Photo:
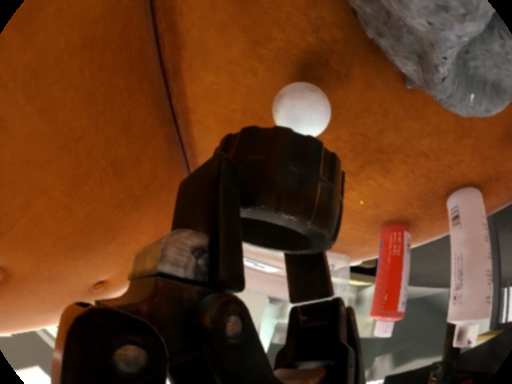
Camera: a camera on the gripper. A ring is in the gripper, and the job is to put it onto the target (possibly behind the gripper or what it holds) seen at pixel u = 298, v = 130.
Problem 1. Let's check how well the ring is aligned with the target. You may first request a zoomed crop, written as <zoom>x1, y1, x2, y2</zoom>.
<zoom>160, 60, 380, 280</zoom>
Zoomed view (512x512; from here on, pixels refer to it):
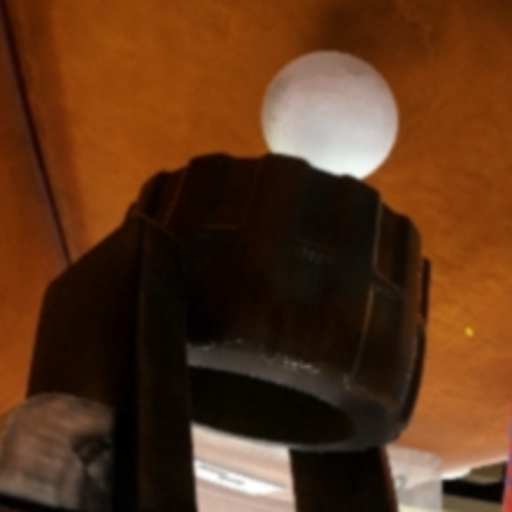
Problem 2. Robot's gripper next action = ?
Shift the ring 5.9 mm right and 4.6 mm to the far side. Then push it straight on.
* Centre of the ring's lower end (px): (275,260)
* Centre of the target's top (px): (322,163)
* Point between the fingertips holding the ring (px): (240,330)
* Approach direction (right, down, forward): [0.24, -0.87, 0.44]
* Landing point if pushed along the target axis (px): (301,145)
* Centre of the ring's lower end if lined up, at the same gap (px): (301,278)
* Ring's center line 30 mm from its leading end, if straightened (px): (241,402)
